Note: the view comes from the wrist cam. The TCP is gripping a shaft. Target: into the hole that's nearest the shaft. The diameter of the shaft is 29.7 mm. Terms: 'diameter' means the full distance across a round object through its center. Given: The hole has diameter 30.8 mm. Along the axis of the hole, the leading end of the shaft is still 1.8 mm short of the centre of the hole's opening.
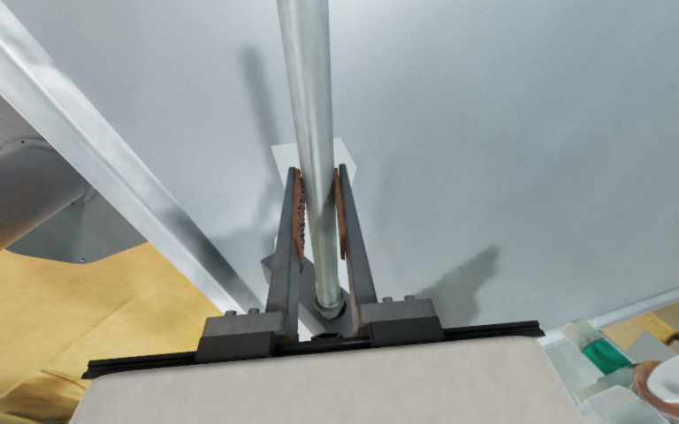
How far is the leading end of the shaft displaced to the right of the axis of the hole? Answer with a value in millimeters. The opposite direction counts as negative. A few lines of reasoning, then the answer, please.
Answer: Leading end at (330, 308), hole at (331, 305)
Gap along the axis ≈ 1.8 mm
Pushed straight in, it lands at (330, 309)
Its miss has a component of 2.0 px to the left
Scale that way ≈ 0.96 px/mm
Offset = 2.0 / 0.96 = 2.1 mm
Answer: -2.1
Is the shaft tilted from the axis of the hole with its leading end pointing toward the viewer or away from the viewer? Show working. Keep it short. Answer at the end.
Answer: If it were straight, the shaft would be seen about 35° from end-on
It's seen about 27° from end-on
Its back end leans 35 - 27 = 8° toward the viewer, so its leading end points away from the viewer
Answer: Away
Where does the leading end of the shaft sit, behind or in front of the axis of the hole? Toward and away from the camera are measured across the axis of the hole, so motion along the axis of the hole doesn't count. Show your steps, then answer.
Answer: Leading end at (330, 308), hole at (331, 305)
Gap along the axis ≈ 1.8 mm
Pushed straight in, it lands at (330, 309)
Its miss has a component of 4.2 px toward the viewer
Scale that way ≈ 0.84 px/mm
Offset = 4.2 / 0.84 = 5.0 mm
Answer: In front
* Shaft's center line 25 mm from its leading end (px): (328, 296)
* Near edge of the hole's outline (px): (332, 318)
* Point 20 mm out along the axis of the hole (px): (331, 293)
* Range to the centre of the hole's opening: 27.2 cm
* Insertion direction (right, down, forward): [0.02, 0.84, 0.54]
